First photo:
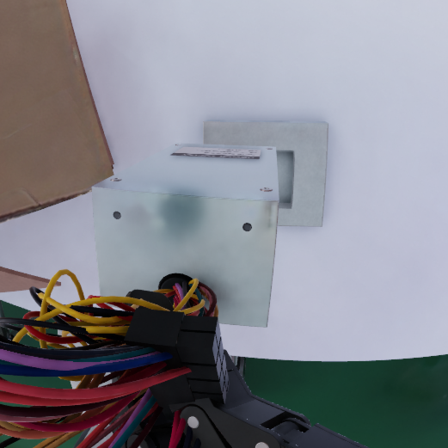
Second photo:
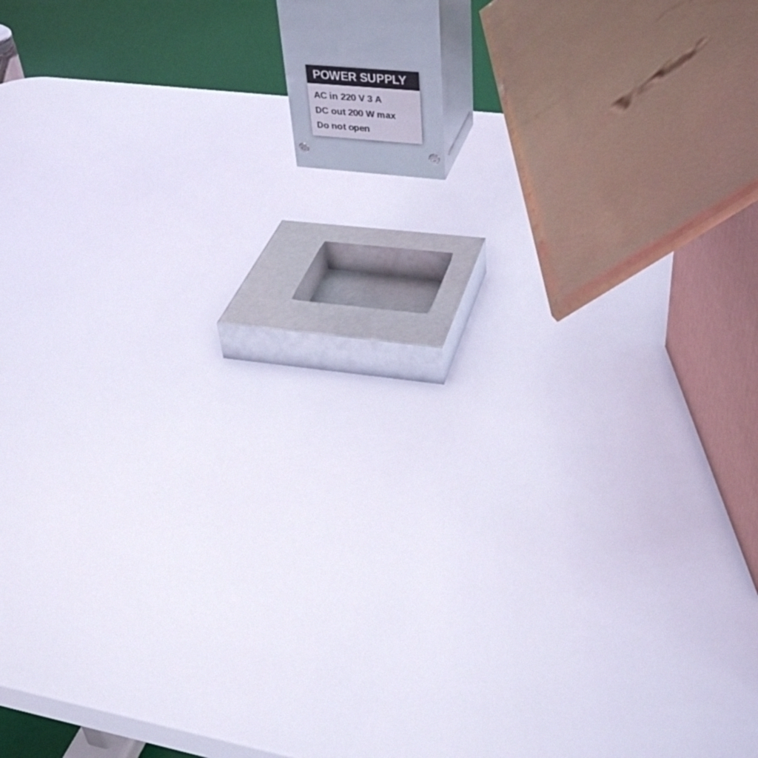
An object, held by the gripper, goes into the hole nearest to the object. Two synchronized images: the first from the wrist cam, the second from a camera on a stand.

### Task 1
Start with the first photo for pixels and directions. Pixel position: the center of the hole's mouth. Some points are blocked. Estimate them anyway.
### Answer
[254, 179]
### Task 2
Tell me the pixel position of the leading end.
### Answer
[224, 182]
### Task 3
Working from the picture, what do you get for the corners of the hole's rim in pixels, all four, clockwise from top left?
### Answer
[216, 148], [295, 150], [292, 208], [216, 206]
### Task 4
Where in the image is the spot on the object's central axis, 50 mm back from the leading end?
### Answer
[214, 199]
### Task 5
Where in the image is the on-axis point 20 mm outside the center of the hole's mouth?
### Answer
[254, 183]
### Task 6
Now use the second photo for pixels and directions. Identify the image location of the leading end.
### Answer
[386, 145]
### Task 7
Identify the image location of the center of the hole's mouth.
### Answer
[373, 275]
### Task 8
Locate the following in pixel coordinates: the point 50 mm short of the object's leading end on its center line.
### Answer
[380, 60]
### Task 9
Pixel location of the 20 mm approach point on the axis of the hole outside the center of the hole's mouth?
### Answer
[371, 248]
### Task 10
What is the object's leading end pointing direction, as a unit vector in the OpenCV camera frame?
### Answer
[0.07, 0.78, 0.62]
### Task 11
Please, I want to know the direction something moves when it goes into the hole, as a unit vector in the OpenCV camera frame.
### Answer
[0.07, 0.78, 0.62]
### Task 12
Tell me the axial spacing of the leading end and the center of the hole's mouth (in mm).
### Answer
103.4 mm
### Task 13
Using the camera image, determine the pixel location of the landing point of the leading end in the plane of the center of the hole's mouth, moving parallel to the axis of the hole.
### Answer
[398, 298]
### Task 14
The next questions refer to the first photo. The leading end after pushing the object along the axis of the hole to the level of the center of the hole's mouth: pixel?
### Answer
[235, 160]
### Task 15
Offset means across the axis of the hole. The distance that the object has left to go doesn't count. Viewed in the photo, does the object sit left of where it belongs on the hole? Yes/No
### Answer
Yes
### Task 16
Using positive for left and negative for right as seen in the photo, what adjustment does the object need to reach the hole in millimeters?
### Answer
-21.8 mm
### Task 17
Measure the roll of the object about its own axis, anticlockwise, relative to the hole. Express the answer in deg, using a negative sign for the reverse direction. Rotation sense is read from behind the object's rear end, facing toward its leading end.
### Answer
-1
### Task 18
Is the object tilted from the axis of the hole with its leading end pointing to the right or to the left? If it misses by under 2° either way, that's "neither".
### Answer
neither
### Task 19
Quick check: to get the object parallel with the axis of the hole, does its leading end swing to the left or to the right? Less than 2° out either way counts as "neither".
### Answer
neither
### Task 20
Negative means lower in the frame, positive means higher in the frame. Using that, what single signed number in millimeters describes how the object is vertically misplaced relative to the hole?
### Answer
+21.1 mm
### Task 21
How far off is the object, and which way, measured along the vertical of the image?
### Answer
21.1 mm toward the top
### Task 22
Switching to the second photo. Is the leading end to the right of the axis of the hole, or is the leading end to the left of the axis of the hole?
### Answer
right
